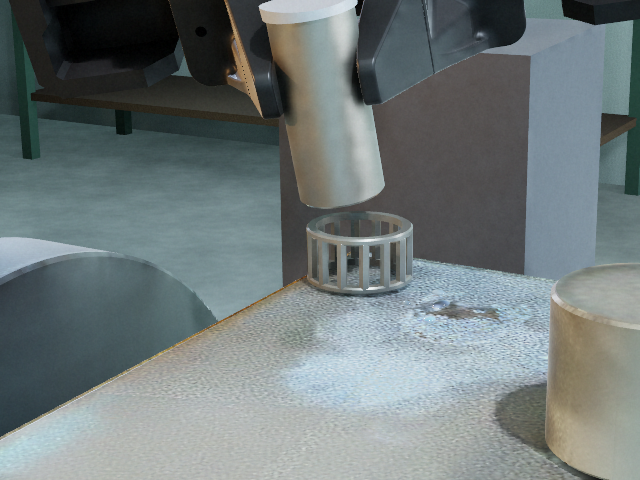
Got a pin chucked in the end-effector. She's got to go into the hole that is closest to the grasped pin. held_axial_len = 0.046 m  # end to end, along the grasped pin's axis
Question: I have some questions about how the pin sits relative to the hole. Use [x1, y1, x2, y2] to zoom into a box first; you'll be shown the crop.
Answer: [120, 0, 500, 380]
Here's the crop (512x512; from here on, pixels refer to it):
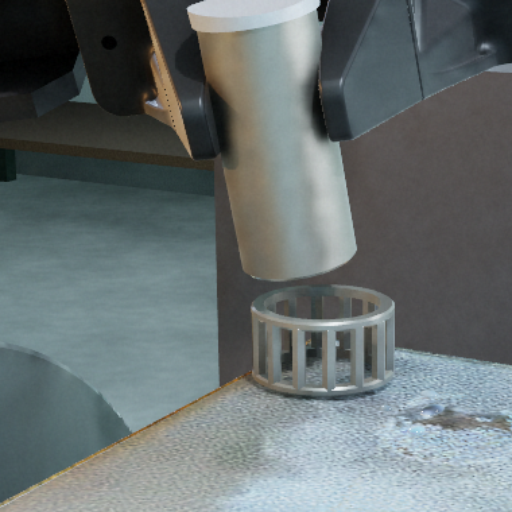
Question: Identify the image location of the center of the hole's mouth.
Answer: (322, 303)
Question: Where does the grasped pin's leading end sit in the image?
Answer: (300, 260)
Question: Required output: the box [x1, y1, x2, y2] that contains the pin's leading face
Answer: [243, 239, 357, 282]
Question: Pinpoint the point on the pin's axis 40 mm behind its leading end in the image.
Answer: (258, 32)
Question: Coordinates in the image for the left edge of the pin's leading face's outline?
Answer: (243, 269)
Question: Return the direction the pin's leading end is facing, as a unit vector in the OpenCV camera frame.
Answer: [0.17, 0.92, 0.36]
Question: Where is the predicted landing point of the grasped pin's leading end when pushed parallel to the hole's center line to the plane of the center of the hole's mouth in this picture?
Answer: (300, 302)
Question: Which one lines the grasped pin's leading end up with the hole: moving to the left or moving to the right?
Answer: right
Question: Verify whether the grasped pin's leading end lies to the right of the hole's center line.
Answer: no
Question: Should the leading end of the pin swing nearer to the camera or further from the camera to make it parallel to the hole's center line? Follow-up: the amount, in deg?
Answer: nearer, 5 degrees
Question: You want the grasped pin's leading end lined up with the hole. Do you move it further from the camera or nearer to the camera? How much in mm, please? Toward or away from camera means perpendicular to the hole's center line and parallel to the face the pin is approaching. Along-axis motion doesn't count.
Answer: nearer, 0.5 mm
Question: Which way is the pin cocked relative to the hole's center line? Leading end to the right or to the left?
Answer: right
